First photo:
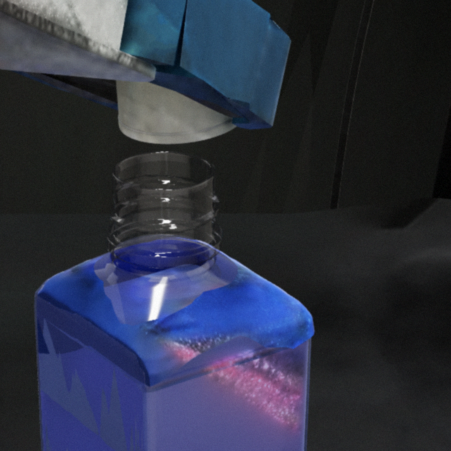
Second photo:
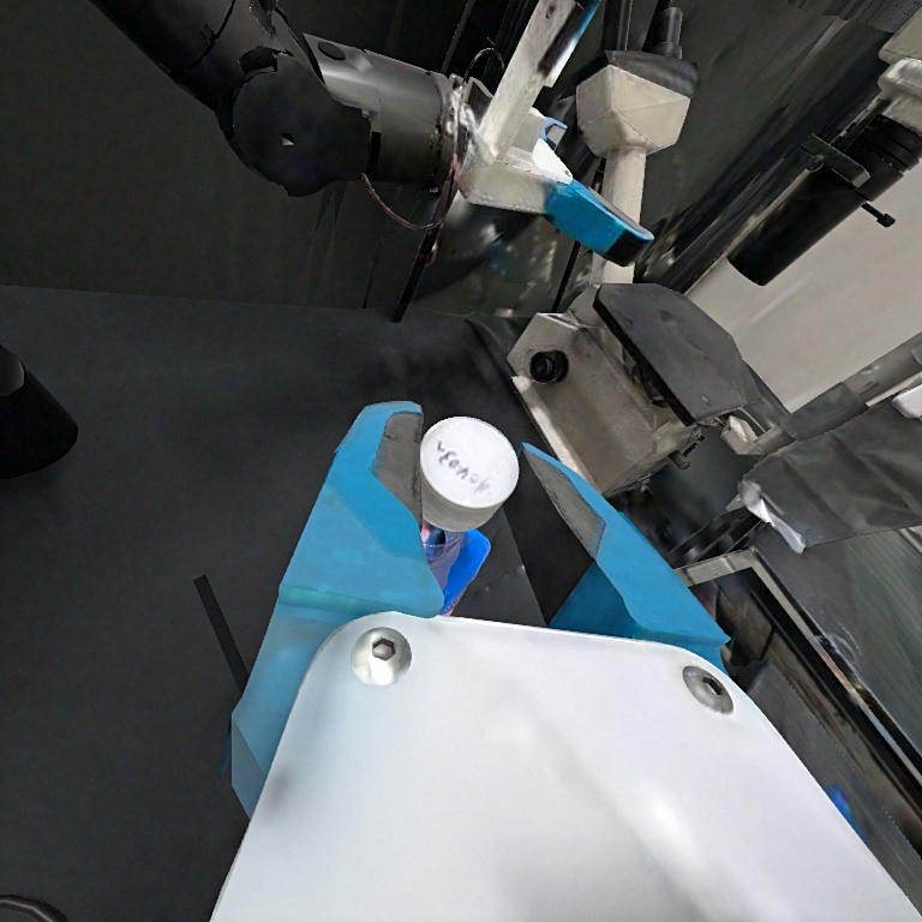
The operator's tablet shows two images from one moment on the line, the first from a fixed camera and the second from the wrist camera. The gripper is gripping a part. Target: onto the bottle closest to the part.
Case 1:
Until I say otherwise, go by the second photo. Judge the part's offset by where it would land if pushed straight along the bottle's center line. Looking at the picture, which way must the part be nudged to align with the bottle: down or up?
Down
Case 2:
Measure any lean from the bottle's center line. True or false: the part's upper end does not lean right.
true
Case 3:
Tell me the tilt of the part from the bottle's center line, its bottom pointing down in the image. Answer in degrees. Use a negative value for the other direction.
-3
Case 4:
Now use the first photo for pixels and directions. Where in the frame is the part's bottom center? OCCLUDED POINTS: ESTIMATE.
[182, 119]
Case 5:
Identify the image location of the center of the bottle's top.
[163, 169]
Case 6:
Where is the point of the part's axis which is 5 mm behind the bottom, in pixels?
[180, 104]
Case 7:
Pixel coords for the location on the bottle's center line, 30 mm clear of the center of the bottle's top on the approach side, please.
[162, 81]
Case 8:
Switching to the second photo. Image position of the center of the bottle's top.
[434, 511]
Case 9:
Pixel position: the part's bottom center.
[454, 485]
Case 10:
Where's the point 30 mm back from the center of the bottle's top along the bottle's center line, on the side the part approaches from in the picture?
[457, 480]
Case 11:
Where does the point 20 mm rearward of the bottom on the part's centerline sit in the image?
[468, 463]
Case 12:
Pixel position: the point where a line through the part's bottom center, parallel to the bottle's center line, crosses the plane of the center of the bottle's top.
[443, 500]
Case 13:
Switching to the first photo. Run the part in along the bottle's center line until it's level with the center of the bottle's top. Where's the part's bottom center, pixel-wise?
[182, 164]
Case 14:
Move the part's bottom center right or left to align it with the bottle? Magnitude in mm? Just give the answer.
Left, 6 mm
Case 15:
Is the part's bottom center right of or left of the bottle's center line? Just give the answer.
Right
